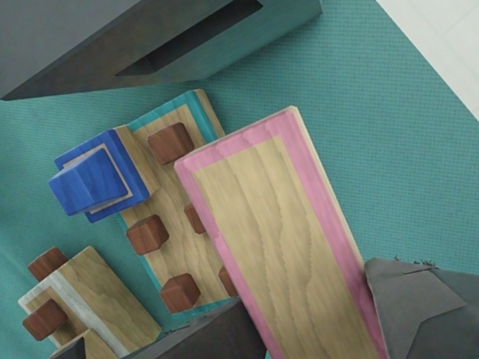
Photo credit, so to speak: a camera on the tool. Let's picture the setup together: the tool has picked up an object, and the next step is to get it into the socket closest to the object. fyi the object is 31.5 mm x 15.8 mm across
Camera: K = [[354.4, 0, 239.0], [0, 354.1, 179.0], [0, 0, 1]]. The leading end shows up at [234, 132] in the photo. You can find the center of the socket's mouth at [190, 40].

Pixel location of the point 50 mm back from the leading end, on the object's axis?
[312, 299]

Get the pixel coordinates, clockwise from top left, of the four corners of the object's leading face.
[170, 164], [193, 150], [295, 103], [289, 109]

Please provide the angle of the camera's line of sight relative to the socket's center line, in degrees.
77°

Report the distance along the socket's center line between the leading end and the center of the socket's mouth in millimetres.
23 mm

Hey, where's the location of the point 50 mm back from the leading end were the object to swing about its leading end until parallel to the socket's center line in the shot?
[314, 298]

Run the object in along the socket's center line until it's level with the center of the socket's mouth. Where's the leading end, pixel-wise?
[191, 44]

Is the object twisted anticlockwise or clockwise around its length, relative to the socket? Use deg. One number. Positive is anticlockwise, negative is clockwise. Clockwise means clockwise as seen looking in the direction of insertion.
-1

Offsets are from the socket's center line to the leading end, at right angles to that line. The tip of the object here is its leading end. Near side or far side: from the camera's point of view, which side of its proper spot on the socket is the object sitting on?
Far side

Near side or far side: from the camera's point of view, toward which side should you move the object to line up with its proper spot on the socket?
Near side

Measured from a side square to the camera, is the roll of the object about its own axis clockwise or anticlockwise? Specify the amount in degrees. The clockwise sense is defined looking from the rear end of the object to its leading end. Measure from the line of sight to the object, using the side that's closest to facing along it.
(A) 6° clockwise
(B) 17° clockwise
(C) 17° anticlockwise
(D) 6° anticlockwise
C
